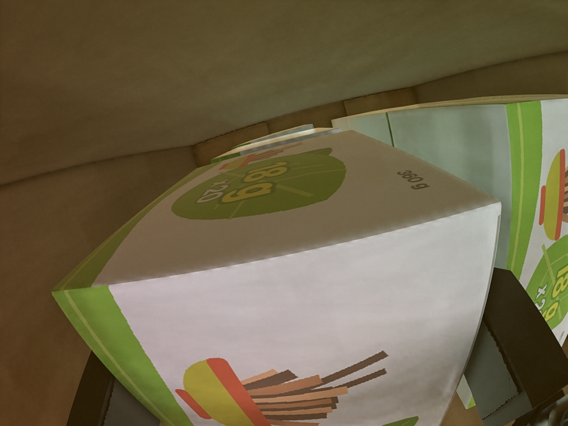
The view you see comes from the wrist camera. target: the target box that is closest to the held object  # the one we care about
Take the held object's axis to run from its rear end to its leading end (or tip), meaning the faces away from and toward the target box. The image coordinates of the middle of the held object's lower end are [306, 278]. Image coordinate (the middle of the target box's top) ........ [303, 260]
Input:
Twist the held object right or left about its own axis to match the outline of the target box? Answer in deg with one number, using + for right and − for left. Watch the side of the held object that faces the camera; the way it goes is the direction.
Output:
0
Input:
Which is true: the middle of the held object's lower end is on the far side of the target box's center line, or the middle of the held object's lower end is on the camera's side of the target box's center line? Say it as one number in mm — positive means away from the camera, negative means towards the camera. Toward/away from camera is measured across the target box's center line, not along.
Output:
1
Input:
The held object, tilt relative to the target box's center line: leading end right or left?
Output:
Right
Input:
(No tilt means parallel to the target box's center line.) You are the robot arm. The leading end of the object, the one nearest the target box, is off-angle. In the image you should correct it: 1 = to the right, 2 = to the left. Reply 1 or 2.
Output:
2
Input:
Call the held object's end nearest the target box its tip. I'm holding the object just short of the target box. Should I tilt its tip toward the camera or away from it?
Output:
Away from the camera.
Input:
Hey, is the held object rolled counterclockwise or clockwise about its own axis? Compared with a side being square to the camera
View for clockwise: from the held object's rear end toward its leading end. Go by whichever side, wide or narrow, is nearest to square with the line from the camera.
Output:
Counterclockwise
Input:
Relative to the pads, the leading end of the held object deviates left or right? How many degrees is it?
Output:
0 degrees
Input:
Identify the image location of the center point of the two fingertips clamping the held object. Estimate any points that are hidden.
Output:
[283, 247]
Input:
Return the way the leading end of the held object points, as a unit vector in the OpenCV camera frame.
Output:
[0.02, -0.38, 0.93]
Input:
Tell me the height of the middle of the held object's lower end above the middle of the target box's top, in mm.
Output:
20 mm
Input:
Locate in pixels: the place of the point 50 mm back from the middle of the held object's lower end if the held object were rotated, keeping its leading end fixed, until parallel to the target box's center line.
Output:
[315, 346]
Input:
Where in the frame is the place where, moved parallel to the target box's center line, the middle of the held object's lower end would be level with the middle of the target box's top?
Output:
[303, 261]
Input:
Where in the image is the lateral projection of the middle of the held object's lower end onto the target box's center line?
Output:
[305, 277]
